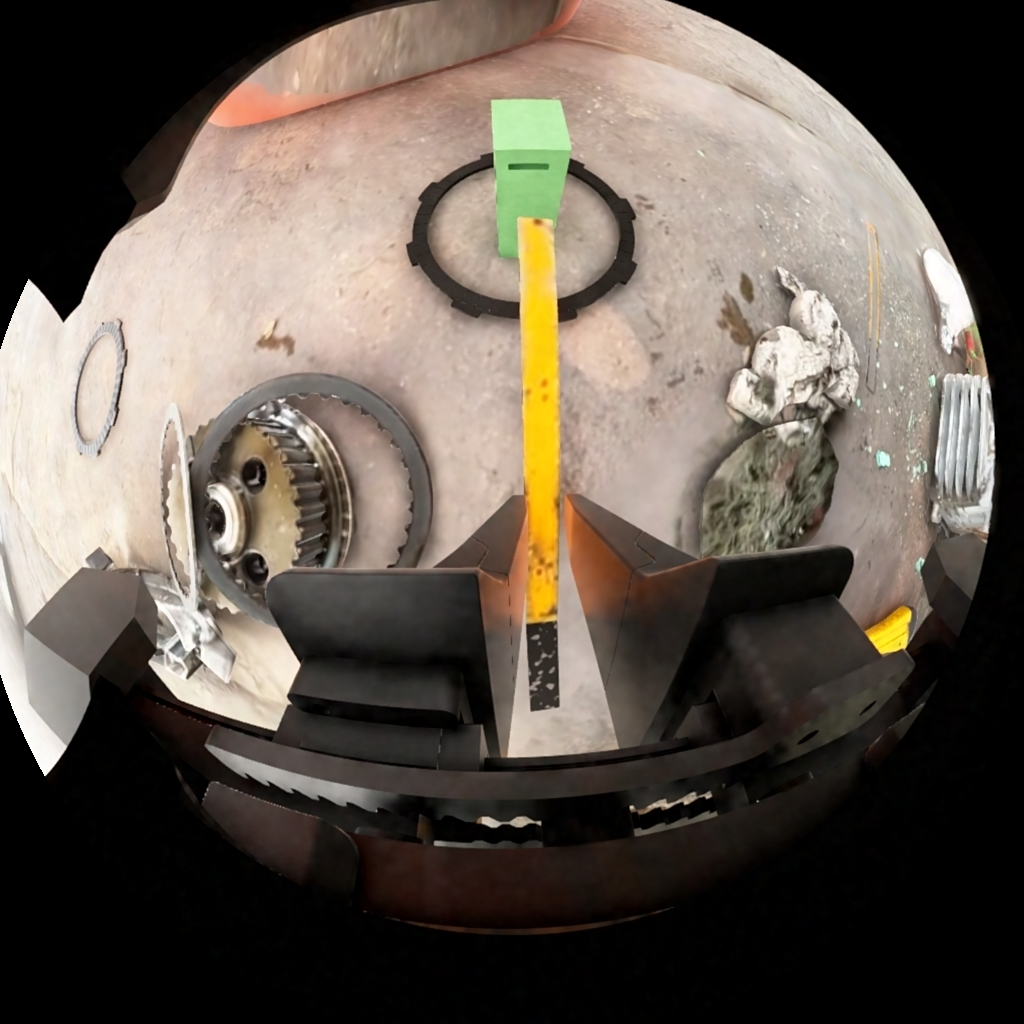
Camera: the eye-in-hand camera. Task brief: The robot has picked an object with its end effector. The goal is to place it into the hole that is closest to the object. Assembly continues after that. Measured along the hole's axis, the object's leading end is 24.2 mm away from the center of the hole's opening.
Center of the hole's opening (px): (528, 166)
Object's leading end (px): (535, 218)
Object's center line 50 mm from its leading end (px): (541, 359)
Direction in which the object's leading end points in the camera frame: [-0.03, -0.97, -0.22]
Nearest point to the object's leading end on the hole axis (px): (534, 214)
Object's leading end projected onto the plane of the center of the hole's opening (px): (529, 170)

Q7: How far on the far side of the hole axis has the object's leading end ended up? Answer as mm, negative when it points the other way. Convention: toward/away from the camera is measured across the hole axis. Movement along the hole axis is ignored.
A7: 2.4

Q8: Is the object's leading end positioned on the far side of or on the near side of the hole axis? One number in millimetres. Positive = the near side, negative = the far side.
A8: -2.4

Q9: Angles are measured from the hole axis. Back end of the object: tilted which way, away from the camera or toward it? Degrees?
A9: Away from the camera, 4.9°

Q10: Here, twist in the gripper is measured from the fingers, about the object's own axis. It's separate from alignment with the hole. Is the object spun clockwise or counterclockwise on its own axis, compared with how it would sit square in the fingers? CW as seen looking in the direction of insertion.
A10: Clockwise

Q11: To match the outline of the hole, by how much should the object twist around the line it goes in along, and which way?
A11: Anticlockwise, 8.0°.

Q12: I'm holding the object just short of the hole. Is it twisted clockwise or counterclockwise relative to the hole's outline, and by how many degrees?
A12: Clockwise, 8.0 degrees.

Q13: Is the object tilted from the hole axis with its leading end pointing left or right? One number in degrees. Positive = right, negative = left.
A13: 2.2
